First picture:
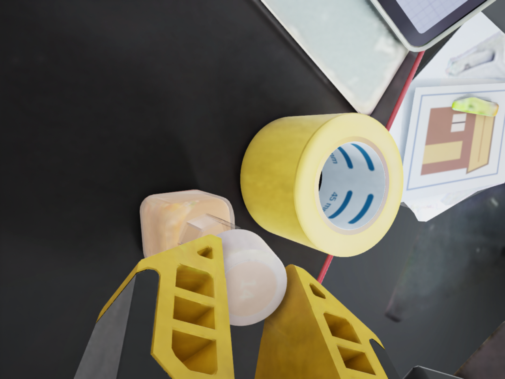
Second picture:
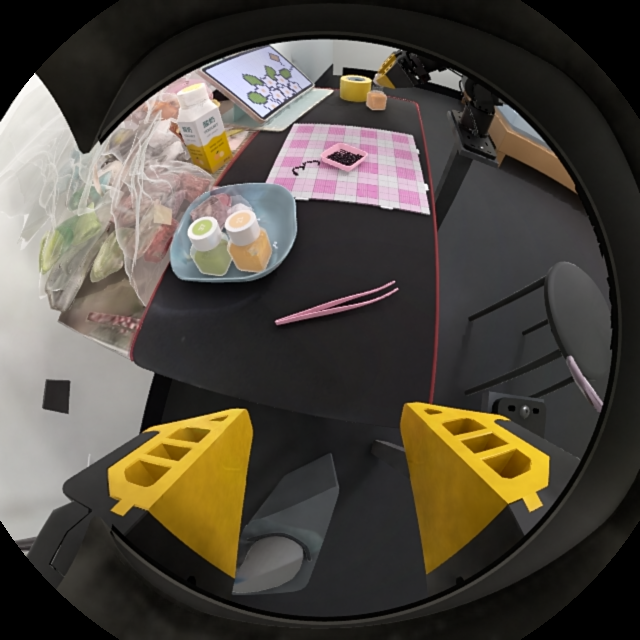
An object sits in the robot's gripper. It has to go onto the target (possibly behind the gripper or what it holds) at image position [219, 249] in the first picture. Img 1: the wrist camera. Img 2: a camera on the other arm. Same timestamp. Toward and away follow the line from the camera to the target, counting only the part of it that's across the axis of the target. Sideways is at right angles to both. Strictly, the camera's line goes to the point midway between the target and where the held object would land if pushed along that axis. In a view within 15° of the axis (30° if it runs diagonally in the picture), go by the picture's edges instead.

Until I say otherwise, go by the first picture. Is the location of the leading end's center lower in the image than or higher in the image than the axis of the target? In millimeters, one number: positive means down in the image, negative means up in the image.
2.4
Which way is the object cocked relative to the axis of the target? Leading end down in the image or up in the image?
up
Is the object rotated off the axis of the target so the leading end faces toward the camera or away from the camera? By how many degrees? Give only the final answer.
6° away
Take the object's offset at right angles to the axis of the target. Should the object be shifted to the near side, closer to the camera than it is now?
Yes
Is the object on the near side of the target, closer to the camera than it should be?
No
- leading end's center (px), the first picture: (233, 265)
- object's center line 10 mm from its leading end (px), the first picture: (241, 277)
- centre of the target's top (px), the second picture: (378, 86)
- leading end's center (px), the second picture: (379, 83)
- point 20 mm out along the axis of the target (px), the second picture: (379, 77)
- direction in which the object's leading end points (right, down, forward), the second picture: [-0.18, 0.20, 0.96]
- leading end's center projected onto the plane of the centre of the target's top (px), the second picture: (379, 86)
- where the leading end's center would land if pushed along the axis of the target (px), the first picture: (225, 260)
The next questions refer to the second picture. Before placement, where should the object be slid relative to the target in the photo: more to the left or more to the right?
It should be slid more to the left.
